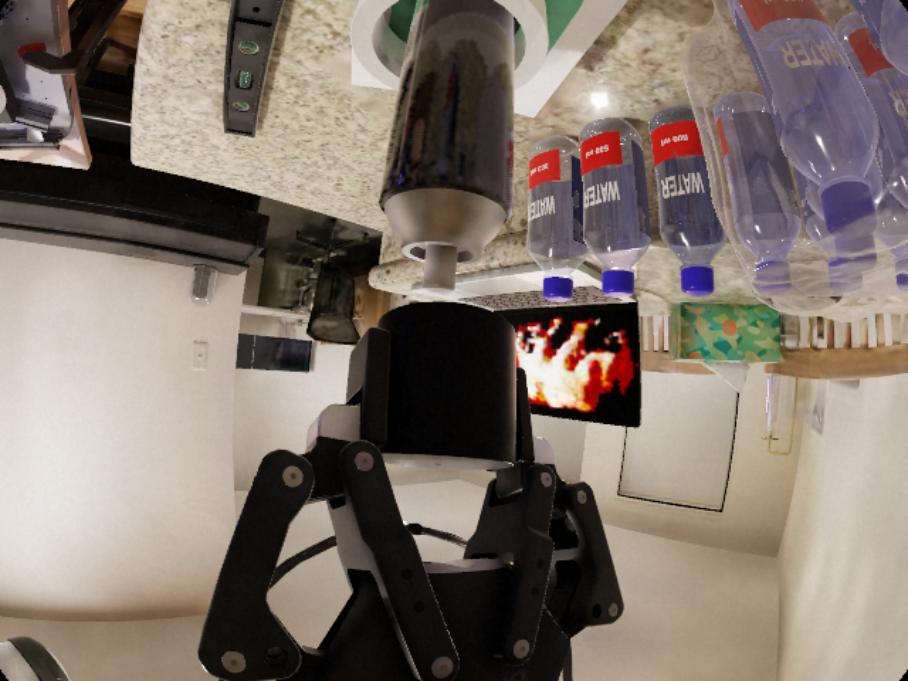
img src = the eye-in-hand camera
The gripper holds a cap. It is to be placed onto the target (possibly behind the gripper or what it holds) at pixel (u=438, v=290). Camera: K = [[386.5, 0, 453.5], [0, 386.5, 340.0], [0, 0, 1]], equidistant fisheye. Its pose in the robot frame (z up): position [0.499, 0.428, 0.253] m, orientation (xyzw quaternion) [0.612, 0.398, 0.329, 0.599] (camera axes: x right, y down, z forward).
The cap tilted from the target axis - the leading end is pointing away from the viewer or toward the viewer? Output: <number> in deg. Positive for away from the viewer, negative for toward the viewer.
20
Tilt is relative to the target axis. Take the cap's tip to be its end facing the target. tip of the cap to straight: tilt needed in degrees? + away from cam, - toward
-20°
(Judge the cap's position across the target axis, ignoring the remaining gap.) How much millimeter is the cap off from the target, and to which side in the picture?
4 mm to the right
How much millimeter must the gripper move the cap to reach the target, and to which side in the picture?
4 mm to the left
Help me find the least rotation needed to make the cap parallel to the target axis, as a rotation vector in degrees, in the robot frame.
[10, 17, 0]
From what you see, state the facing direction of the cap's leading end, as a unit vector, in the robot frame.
[0.29, -0.18, -0.94]
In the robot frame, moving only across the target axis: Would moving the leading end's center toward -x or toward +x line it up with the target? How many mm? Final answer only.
4 mm -x
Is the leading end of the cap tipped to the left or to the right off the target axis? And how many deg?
0°
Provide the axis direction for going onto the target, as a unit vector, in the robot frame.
[0.00, 0.00, -1.00]
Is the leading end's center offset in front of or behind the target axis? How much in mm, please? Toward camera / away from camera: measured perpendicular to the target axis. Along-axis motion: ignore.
Unclear from this view: somewhere between 3 mm in front and 9 mm behind. I'd look again from closer, or from another side.
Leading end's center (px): [446, 334]
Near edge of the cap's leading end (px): [449, 301]
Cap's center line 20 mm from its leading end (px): [442, 386]
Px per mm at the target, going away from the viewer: 0.5
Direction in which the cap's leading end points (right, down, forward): [0.05, -0.92, 0.40]
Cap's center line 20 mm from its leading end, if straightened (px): [441, 388]
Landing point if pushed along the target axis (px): [449, 292]
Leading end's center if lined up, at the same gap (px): [434, 333]
